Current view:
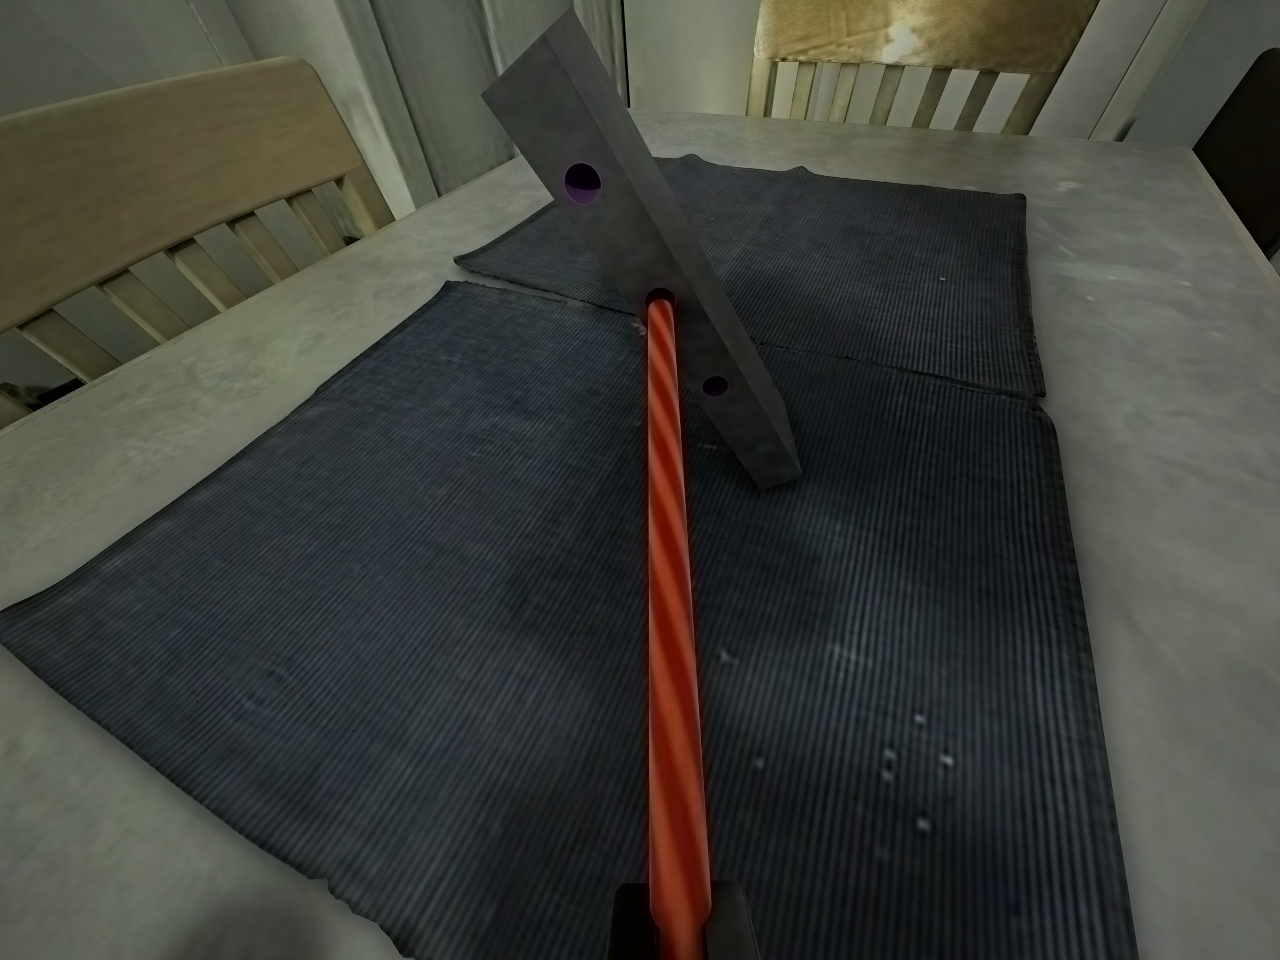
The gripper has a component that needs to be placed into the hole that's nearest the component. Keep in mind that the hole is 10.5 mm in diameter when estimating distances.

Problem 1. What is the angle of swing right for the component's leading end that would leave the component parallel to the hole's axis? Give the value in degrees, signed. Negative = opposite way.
1
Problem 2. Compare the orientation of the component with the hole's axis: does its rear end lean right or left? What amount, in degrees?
1 degree right
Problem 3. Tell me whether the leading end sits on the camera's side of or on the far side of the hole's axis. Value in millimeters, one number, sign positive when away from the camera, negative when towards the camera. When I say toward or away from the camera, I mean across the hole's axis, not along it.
2.2
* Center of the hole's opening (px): (660, 302)
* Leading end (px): (660, 309)
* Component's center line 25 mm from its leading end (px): (661, 351)
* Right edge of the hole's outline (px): (675, 302)
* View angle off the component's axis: 30 degrees
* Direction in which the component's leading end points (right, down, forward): [0.01, -0.76, 0.64]
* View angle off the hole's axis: 29 degrees
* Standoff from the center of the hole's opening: 1.2 mm
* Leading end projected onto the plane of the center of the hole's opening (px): (660, 307)
